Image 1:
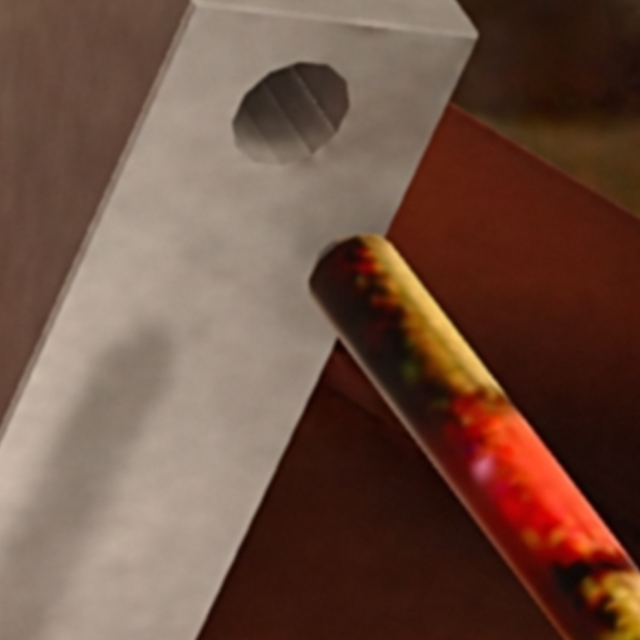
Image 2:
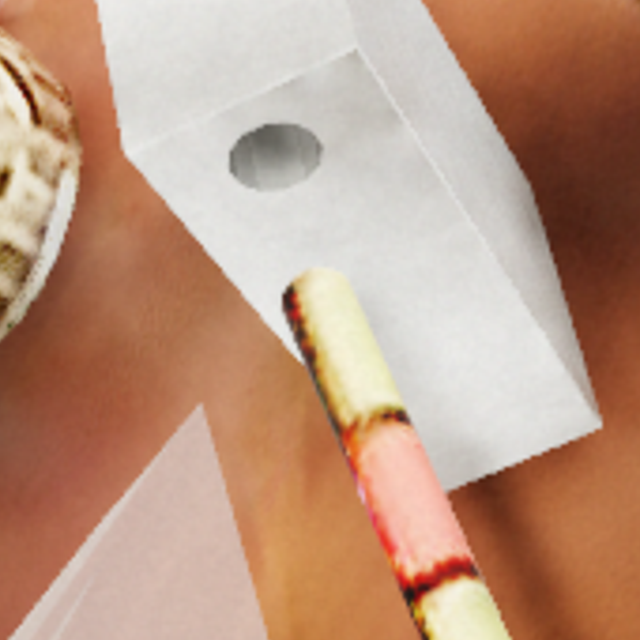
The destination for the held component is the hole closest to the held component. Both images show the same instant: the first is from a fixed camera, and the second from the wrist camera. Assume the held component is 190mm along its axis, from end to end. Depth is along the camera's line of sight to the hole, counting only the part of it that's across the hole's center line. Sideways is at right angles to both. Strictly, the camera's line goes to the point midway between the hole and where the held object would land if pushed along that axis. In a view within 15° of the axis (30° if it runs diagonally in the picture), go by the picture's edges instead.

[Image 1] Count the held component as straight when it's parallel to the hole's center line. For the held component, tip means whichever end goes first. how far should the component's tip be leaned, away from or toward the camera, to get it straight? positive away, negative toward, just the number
+8°

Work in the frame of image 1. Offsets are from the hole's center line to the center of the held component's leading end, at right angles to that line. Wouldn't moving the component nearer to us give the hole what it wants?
Yes

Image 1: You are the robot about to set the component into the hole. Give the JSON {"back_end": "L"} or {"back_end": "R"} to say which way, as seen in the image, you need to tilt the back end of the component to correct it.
{"back_end": "L"}

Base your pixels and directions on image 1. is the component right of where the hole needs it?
no

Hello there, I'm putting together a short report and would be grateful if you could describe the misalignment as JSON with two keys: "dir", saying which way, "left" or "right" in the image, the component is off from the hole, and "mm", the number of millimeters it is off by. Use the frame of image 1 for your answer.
{"dir": "left", "mm": 3}
